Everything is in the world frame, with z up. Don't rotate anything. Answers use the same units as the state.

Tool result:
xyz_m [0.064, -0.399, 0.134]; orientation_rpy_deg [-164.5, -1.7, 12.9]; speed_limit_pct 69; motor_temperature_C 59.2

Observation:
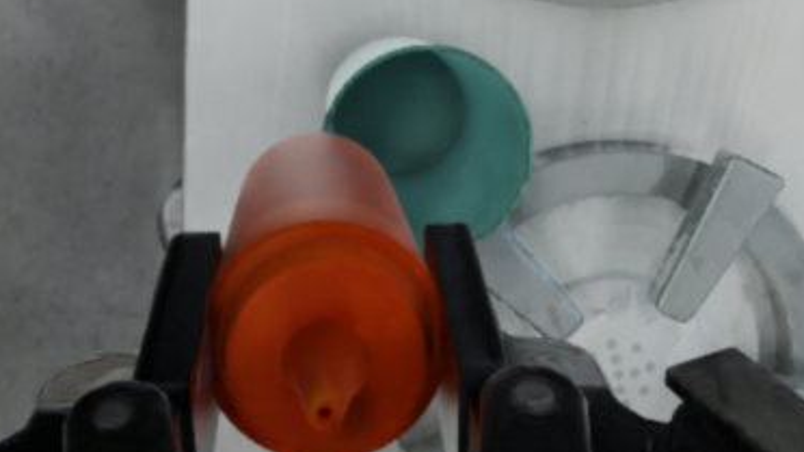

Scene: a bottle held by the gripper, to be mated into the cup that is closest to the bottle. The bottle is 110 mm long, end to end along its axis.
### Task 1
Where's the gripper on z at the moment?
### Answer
0.134 m
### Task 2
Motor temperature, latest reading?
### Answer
59.2 C
